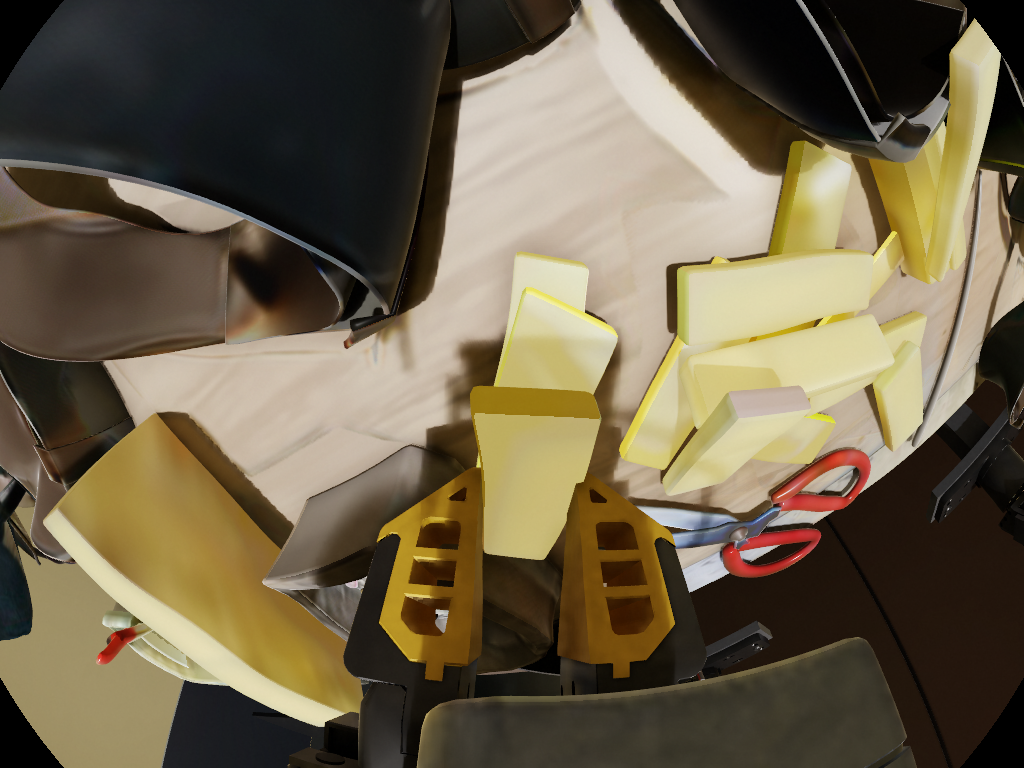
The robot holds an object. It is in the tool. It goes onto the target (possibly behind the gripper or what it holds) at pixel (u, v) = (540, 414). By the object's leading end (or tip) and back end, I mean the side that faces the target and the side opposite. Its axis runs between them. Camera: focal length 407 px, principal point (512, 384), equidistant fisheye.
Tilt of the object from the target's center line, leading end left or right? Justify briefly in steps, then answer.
Leading end at (524, 485)
10 mm back along its center line: (525, 511)
If it were straight, that would be at (527, 508)
The difference has a component of 3.0 px left
At about 3.1 px/mm, that's 3.0 / 3.1 = 1.0 mm
Its back end leans asin(1.0 / 10) = 6° that way, so its leading end points right
=> right
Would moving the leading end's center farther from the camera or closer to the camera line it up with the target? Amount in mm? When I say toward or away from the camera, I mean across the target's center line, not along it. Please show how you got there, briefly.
Leading end at (524, 485), target at (540, 414)
Gap along the axis ≈ 11.8 mm
Pushed straight on, it lands at (522, 461)
Its miss has a component of 44.4 px farther from the camera
Scale that way ≈ 2.2 px/mm
Offset = 44.4 / 2.2 = 20.2 mm
=> closer, 20.2 mm
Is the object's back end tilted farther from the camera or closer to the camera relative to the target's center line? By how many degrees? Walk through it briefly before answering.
If it were straight, the object would be seen about 47° from end-on
It's seen about 60° from end-on
Its back end leans 60 - 47 = 13° farther from the camera, so its leading end points closer to the camera
=> farther, 13 degrees
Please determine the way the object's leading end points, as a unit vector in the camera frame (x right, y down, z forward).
[0.01, -0.72, 0.70]
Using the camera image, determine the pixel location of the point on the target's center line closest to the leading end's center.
(544, 437)
